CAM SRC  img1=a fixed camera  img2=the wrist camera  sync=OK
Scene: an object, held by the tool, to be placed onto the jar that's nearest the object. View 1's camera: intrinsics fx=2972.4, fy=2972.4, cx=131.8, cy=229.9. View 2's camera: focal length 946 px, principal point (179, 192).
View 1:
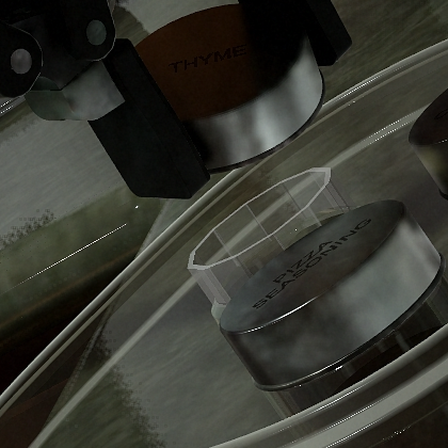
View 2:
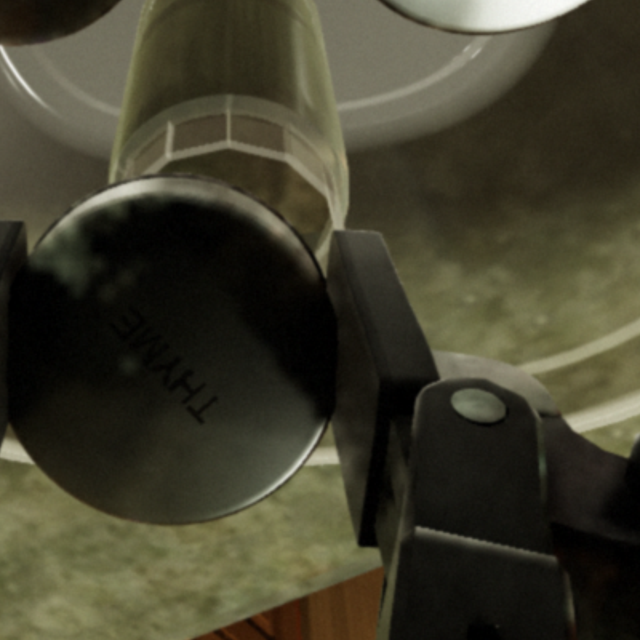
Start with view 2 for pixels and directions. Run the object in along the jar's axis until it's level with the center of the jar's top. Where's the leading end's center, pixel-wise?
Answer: (179, 236)
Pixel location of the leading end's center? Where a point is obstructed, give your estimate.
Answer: (171, 331)
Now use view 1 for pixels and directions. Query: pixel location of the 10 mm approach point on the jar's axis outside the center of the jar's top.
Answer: (233, 180)
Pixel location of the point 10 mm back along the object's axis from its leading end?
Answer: (213, 76)
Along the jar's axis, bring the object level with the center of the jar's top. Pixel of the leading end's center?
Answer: (283, 196)
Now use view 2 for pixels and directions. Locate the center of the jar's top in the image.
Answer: (226, 243)
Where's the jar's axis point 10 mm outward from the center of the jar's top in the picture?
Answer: (226, 282)
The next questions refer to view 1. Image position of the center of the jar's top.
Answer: (259, 217)
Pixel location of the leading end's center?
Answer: (226, 113)
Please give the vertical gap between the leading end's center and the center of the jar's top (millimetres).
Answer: 23
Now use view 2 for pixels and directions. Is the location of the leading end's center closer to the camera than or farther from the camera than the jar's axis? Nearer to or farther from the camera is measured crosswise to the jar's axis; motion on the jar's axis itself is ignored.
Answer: closer
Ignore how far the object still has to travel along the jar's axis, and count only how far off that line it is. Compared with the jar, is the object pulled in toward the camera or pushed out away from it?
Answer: Pulled in
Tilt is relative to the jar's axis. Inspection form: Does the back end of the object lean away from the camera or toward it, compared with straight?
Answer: The back end leans 25° toward the camera.
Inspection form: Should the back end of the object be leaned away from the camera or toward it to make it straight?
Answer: The back end should be leaned 25° away from the camera.
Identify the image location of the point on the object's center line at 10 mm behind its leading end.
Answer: (168, 354)
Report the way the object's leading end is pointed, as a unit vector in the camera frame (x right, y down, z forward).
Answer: [0.04, -0.14, 0.99]
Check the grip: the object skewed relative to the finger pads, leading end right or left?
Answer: right
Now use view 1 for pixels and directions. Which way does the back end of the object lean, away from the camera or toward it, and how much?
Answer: Toward the camera, 22 degrees.
